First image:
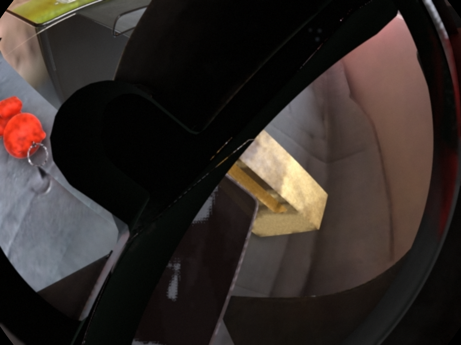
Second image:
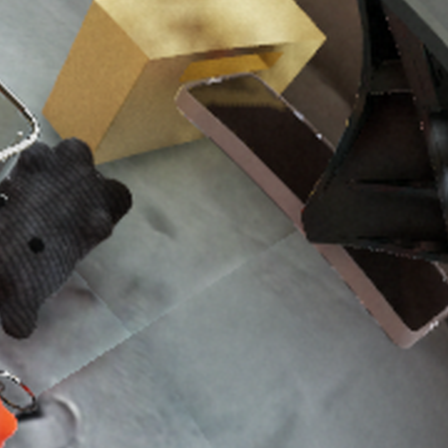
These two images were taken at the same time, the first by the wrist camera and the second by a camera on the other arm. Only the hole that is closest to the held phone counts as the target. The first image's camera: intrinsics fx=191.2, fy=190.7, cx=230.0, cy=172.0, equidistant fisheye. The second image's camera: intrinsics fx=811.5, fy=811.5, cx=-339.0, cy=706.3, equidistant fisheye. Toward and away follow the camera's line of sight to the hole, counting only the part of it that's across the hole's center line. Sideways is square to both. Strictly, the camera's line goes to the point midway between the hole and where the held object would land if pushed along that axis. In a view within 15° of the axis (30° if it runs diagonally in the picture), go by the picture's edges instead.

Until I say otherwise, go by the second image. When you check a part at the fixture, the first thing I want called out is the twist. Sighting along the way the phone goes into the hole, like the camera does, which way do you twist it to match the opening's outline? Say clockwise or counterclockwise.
counterclockwise
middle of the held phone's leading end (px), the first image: (224, 176)
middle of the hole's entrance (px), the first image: (248, 183)
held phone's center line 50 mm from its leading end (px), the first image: (196, 238)
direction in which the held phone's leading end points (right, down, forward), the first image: [0.31, -0.71, 0.63]
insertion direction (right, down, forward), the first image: [0.47, -0.70, 0.54]
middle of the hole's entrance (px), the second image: (233, 65)
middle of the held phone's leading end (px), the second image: (211, 83)
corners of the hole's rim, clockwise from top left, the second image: (190, 62), (284, 51), (271, 68), (177, 82)
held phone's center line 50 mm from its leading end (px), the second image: (294, 161)
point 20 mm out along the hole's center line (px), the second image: (261, 99)
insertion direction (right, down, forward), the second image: [-0.43, -0.90, 0.03]
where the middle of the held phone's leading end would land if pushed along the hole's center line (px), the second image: (205, 76)
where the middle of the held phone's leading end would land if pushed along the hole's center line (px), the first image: (227, 172)
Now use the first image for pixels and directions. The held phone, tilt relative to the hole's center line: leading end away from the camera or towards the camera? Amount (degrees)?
away, 6.3 degrees
